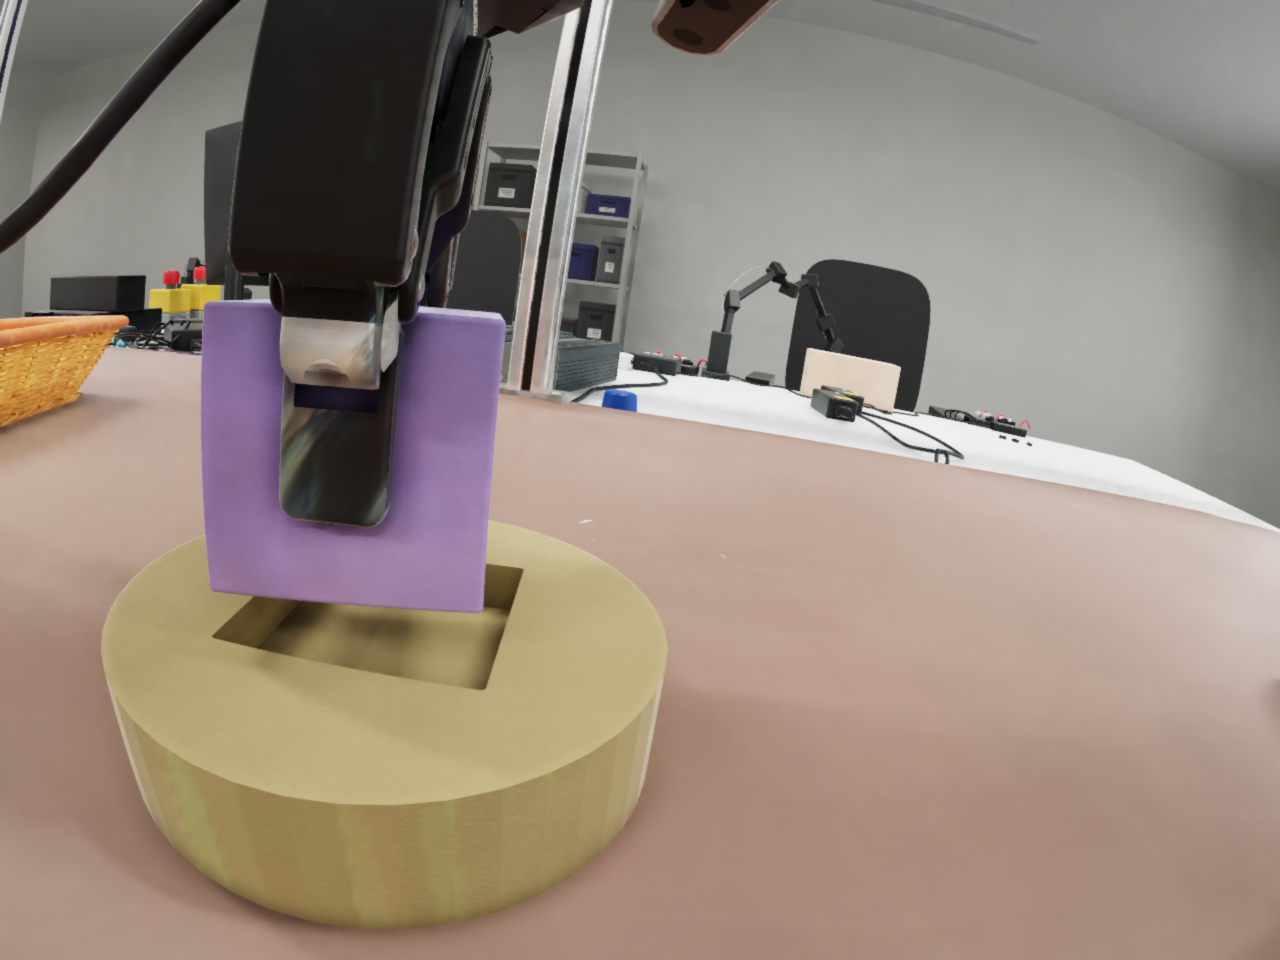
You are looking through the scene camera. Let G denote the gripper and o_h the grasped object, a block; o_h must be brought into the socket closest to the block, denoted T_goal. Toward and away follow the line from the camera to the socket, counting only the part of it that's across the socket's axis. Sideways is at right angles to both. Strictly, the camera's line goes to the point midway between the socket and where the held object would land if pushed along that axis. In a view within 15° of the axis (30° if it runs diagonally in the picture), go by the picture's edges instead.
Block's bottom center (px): [363, 553]

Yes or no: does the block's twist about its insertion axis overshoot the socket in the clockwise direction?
No

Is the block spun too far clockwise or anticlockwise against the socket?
anticlockwise
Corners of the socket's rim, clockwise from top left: [210, 637], [318, 538], [524, 568], [485, 690]
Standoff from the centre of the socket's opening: 13.0 mm
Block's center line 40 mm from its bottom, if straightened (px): [366, 394]

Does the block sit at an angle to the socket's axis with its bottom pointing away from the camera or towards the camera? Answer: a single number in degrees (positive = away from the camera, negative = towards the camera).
-1

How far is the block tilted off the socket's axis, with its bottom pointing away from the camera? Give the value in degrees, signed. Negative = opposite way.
-1
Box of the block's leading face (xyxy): [208, 507, 483, 615]
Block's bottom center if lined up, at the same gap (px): [382, 554]
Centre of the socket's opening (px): [382, 600]
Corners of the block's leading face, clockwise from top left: [282, 507], [482, 522], [483, 615], [208, 592]
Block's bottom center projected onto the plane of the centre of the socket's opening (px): [364, 599]

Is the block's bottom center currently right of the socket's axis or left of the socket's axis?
Left

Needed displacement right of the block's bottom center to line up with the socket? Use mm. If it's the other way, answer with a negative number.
4.9

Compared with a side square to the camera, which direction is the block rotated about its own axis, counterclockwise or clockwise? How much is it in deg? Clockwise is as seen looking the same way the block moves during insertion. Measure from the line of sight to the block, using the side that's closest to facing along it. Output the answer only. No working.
Clockwise, 10 degrees
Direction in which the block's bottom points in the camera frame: [-0.13, 0.96, 0.24]
